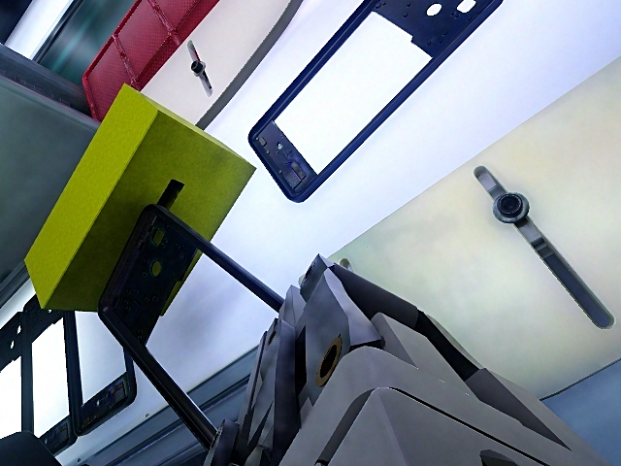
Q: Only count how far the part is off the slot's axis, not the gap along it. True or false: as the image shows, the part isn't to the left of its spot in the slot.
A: False

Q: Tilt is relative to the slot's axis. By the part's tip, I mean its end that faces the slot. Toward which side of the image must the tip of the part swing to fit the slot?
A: Right

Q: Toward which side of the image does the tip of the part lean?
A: Left

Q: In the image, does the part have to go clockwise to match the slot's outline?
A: Yes.

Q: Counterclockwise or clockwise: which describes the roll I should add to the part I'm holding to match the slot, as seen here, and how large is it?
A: Clockwise, 2°.
